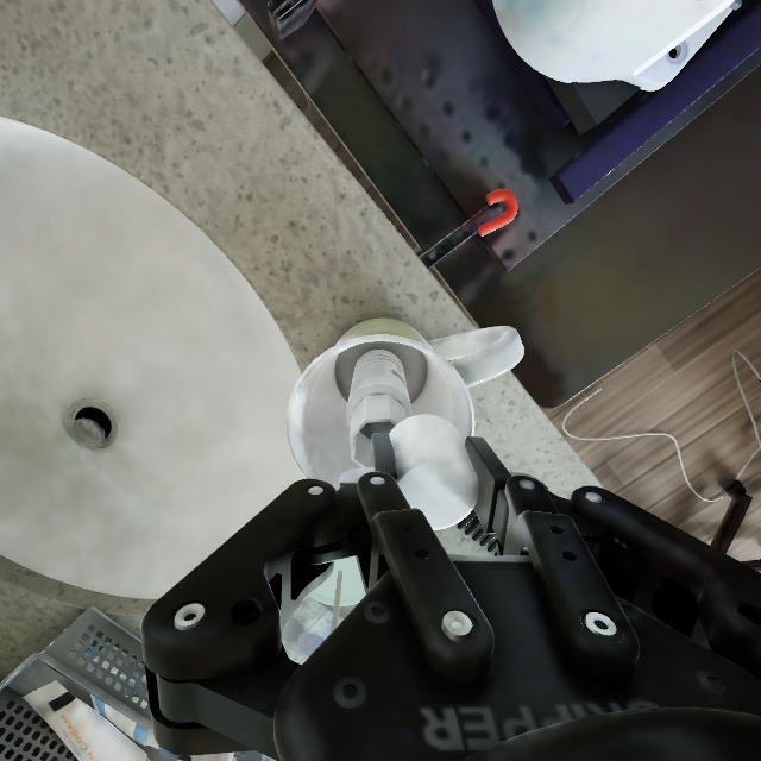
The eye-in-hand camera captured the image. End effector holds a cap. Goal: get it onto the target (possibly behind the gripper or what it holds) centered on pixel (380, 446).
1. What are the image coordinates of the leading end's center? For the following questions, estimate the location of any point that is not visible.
(422, 448)
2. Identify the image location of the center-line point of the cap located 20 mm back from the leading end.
(429, 473)
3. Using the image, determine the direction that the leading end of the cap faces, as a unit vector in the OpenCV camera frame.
[-0.04, -0.34, 0.94]
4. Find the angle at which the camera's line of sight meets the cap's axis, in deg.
30°
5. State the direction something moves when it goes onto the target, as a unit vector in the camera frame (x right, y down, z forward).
[-0.02, -0.30, 0.95]
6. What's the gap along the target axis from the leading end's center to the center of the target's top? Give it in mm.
4.4 mm
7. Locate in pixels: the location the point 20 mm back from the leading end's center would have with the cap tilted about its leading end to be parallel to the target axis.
(428, 471)
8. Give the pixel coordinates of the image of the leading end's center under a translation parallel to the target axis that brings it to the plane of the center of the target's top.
(421, 443)
